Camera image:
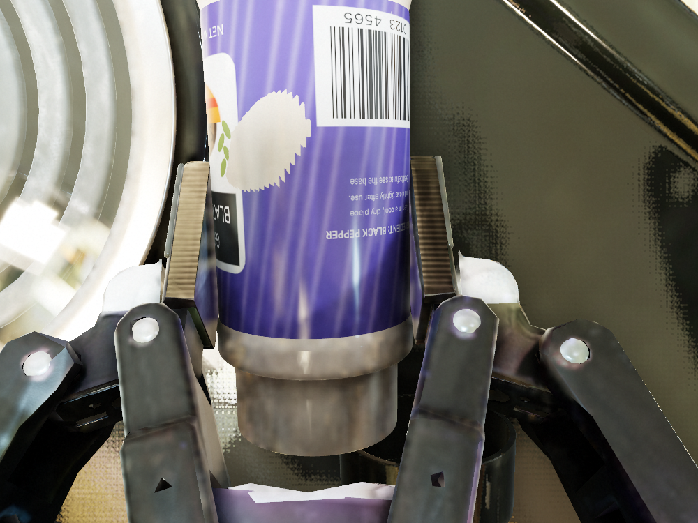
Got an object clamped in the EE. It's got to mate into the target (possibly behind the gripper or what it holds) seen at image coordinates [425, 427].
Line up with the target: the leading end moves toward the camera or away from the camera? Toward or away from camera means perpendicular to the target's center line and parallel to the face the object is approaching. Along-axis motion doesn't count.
Away
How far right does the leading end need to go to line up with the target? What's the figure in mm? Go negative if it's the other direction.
26.6
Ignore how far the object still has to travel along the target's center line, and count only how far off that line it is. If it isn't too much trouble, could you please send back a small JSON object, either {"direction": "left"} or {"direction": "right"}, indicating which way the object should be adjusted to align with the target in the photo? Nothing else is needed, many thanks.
{"direction": "right"}
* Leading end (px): x=318, y=420
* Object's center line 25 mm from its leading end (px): x=315, y=319
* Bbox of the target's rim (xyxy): [346, 396, 509, 466]
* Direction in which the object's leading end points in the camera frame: [0.02, 0.98, 0.18]
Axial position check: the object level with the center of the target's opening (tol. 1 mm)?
No
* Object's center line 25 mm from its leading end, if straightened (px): x=314, y=319
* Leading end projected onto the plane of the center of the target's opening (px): x=318, y=441
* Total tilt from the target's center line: 1 degree
